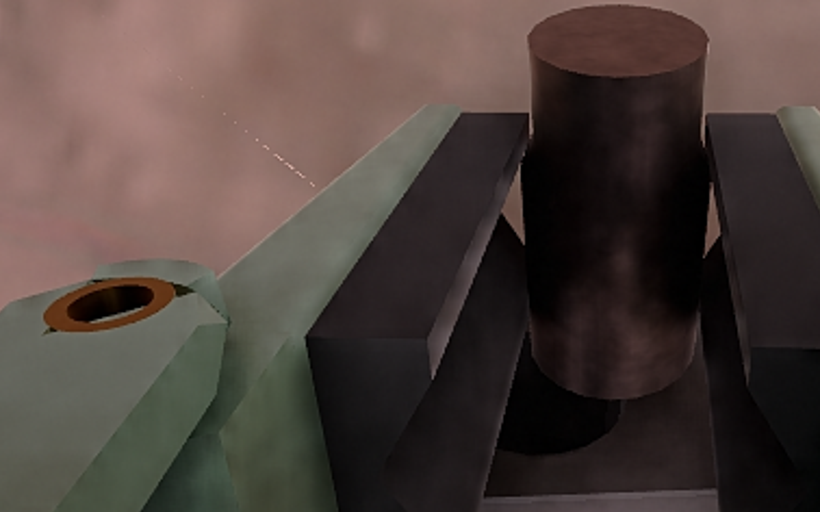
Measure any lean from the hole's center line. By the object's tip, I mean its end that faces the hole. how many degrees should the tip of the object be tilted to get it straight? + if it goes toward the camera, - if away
+3°
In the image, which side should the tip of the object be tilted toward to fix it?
Left
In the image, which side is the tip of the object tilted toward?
Right
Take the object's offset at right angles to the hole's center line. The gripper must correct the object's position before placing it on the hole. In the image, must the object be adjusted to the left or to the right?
To the left
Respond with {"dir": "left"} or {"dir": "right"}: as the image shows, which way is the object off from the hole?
{"dir": "right"}
